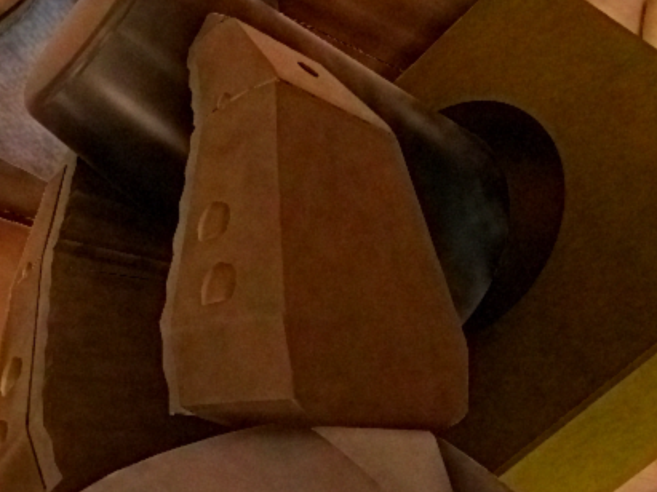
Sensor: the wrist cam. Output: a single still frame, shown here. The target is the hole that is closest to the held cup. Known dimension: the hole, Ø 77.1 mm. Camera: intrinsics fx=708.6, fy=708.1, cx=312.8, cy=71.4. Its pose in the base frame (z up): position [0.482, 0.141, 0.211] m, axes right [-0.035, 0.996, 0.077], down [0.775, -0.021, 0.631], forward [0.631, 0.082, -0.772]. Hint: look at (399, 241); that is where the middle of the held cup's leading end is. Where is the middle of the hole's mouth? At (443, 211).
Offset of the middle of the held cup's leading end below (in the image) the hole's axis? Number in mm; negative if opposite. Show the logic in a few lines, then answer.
Leading end at (399, 241), hole at (443, 211)
Gap along the axis ≈ 8.2 mm
Pushed straight in, it lands at (416, 252)
Its miss has a component of 49.2 px down in the image
Scale that way ≈ 3.43 px/mm
Offset = 49.2 / 3.43 = 14.3 mm
Answer: 14.3
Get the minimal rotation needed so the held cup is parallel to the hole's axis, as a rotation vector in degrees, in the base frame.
[-3, 3, -2]
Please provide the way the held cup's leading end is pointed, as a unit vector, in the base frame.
[0.68, 0.73, 0.07]
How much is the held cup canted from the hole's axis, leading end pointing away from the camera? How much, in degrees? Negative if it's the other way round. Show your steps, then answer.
If it were straight, the held cup would be seen about 46° from end-on
It's seen about 51° from end-on
Its back end leans 51 - 46 = 5° farther from the camera, so its leading end points closer to the camera
Answer: -5
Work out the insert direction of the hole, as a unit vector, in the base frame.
[0.71, 0.70, 0.00]
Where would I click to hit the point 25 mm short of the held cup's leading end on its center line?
(338, 199)
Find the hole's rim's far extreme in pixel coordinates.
(373, 166)
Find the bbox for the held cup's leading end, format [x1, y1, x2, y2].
[307, 129, 511, 376]
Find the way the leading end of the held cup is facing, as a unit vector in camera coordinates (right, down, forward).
[0.71, 0.56, 0.43]
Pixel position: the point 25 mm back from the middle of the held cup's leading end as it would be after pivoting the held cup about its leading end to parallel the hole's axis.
(342, 202)
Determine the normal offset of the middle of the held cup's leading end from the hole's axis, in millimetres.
14.3
